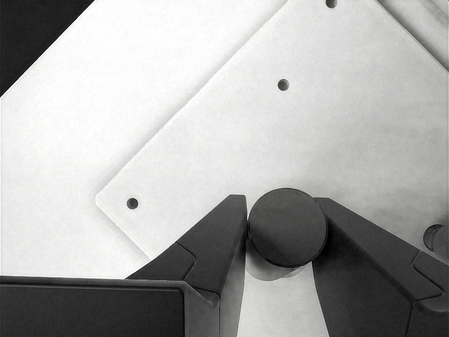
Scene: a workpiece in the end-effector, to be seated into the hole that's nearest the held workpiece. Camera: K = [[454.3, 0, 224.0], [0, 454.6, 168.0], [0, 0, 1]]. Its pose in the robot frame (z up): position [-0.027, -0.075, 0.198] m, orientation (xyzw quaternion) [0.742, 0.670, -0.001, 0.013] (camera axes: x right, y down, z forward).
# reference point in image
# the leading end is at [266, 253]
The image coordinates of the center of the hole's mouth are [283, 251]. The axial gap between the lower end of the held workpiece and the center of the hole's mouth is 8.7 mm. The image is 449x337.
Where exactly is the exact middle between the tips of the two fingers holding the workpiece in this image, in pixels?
[270, 216]

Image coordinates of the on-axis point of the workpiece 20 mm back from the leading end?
[273, 245]

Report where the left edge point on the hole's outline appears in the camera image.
[256, 250]

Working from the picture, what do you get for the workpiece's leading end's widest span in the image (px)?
54

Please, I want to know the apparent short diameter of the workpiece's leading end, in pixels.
53

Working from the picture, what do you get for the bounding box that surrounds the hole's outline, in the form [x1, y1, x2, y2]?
[257, 224, 310, 277]

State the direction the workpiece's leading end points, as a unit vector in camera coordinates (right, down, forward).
[0.00, 0.29, 0.96]

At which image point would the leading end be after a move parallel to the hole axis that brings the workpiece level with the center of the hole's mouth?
[264, 248]

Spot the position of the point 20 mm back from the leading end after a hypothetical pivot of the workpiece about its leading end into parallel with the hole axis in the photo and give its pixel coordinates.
[272, 269]

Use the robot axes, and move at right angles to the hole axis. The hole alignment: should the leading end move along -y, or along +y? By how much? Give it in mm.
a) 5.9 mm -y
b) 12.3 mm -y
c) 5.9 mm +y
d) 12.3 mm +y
c

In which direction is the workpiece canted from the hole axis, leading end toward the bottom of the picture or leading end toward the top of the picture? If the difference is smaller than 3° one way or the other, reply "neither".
down

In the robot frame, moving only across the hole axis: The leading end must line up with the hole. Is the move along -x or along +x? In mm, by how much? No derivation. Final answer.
1.5 mm +x

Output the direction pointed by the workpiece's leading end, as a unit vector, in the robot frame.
[0.30, -0.04, -0.95]

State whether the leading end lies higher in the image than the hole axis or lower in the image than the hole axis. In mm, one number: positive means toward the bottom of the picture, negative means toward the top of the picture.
-0.8

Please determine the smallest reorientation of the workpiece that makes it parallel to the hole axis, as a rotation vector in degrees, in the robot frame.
[3, 18, 0]
